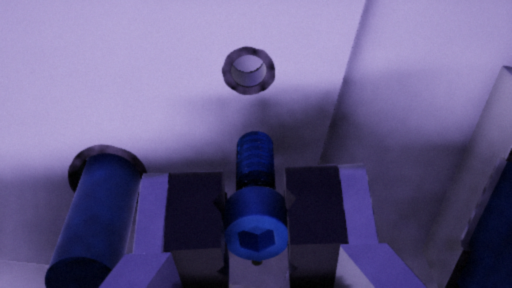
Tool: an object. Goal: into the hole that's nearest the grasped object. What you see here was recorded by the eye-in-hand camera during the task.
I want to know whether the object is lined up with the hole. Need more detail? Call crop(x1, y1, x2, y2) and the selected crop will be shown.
crop(80, 0, 360, 280)
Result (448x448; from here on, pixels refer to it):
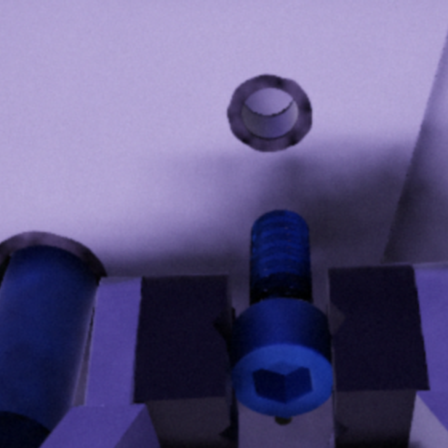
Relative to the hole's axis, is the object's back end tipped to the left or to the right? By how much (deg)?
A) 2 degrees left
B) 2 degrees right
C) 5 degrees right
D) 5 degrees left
A
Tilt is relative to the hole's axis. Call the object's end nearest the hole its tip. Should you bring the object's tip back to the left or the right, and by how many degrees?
The left, 2°
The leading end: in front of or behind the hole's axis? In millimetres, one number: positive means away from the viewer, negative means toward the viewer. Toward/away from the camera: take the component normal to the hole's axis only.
6.7
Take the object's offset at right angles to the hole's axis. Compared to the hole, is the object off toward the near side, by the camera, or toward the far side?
Toward the far side, 6.7 mm.
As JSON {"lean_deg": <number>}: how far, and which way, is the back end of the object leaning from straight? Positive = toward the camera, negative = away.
{"lean_deg": -7}
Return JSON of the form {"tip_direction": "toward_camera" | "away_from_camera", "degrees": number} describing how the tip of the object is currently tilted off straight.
{"tip_direction": "toward_camera", "degrees": 7}
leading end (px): [279, 230]
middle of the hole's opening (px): [269, 114]
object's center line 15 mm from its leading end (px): [281, 305]
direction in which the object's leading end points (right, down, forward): [-0.02, -0.62, 0.78]
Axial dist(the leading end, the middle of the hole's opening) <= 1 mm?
no
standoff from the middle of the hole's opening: 23.7 mm
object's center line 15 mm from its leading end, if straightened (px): [285, 292]
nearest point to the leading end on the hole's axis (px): [276, 187]
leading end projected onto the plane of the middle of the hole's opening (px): [272, 153]
